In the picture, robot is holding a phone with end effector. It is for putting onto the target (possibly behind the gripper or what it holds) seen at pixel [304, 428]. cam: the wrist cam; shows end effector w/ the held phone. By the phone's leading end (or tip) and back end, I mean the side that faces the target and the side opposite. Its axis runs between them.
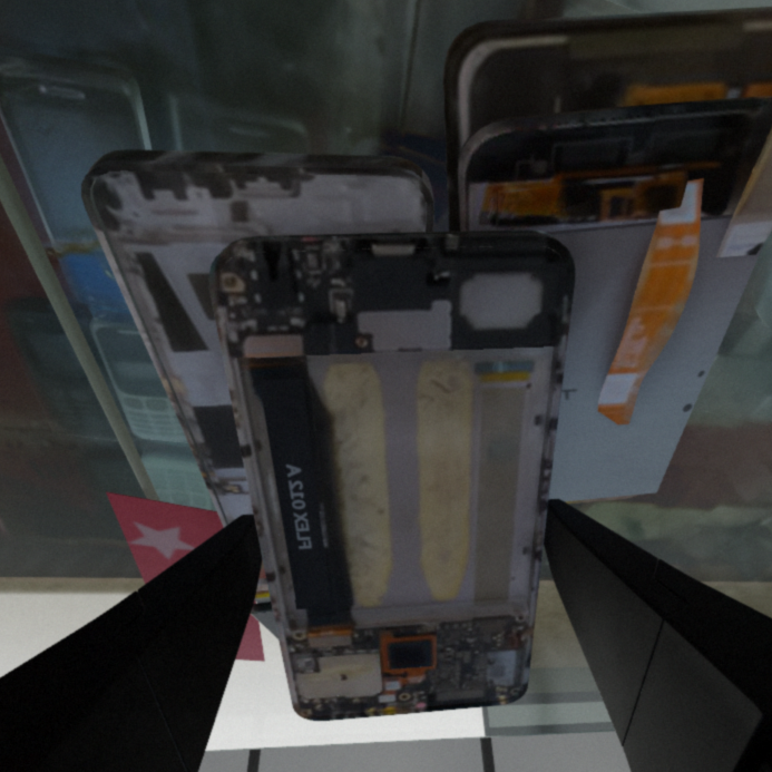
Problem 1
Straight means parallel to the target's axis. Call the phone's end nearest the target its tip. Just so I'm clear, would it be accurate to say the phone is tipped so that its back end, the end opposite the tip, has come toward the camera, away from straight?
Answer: Yes

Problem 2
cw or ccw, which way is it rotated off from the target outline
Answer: ccw

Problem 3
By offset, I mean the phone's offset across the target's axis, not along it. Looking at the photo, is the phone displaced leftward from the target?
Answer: No

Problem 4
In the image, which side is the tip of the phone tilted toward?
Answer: Right

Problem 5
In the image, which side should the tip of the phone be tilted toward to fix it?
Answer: Left

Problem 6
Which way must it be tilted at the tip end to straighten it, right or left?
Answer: left
